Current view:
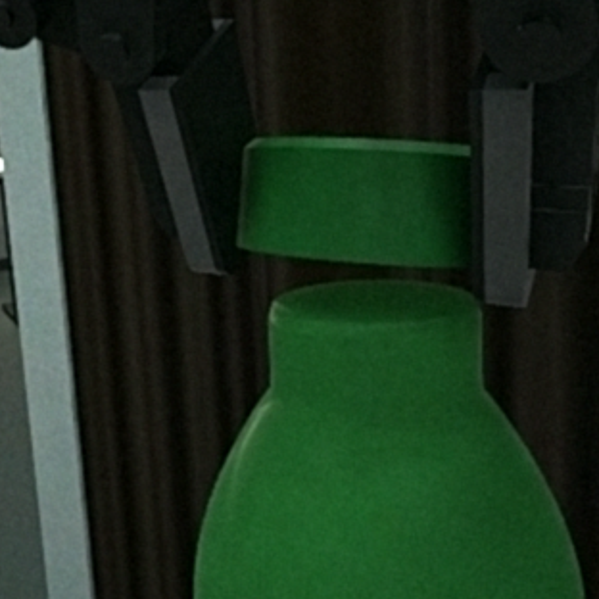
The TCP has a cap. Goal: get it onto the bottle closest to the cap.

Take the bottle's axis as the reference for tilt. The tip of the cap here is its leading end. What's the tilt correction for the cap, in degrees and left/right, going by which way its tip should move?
6.6° right
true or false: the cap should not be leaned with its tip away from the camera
false
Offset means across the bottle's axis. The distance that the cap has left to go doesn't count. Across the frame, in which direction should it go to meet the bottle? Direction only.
right
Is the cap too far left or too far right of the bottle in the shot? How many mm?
Left, 1.6 mm
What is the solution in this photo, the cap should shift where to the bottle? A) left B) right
B
